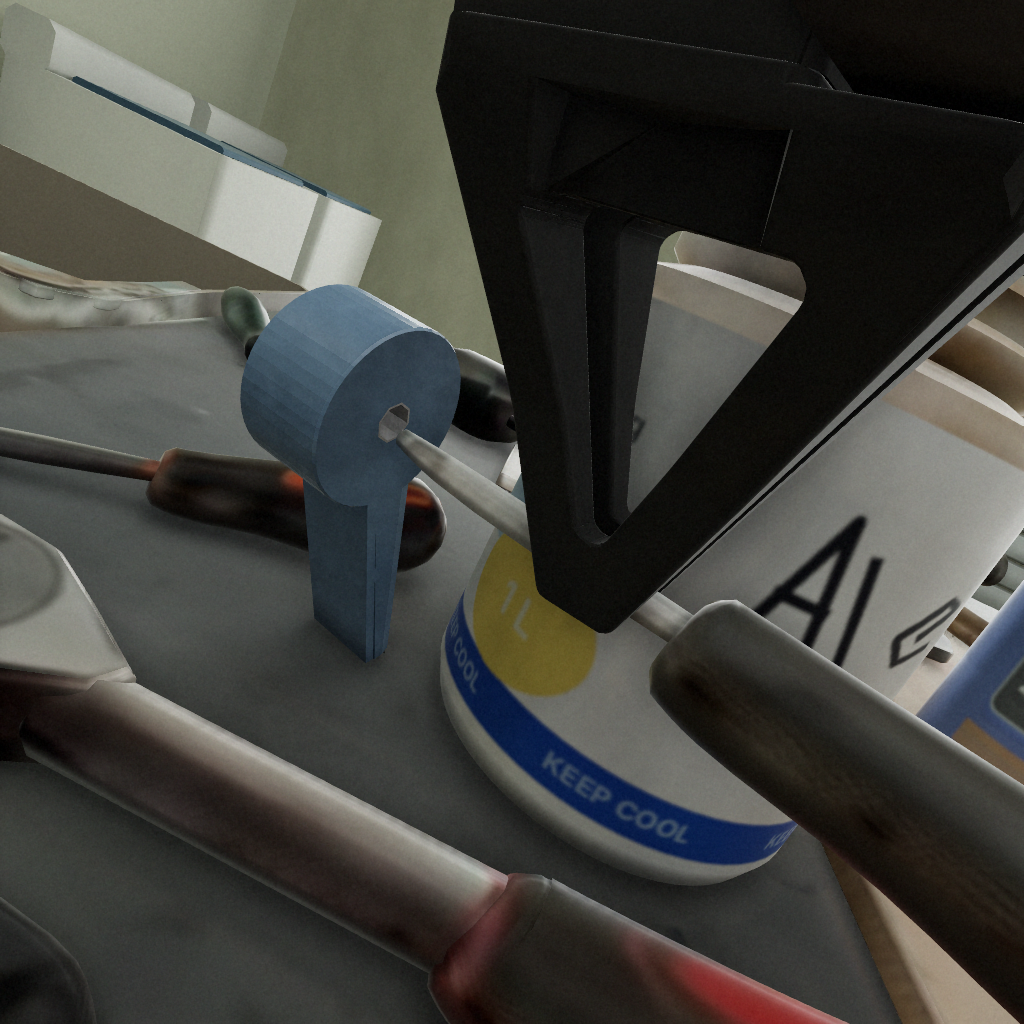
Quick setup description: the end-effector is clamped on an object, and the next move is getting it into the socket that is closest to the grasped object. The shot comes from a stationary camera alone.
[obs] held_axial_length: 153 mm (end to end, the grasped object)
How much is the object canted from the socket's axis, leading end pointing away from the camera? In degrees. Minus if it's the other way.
1
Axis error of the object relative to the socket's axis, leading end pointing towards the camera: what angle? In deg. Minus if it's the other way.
-1
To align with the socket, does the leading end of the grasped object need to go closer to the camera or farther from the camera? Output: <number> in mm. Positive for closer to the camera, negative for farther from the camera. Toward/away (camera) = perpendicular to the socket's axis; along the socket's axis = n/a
-0.7
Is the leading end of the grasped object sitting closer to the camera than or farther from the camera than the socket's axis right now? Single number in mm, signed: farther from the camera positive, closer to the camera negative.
-0.7
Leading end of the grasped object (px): (401, 436)
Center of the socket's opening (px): (394, 422)
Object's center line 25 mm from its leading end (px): (493, 506)
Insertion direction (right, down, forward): [-0.76, -0.51, 0.40]
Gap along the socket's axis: 3.6 mm
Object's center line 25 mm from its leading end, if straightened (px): (498, 501)
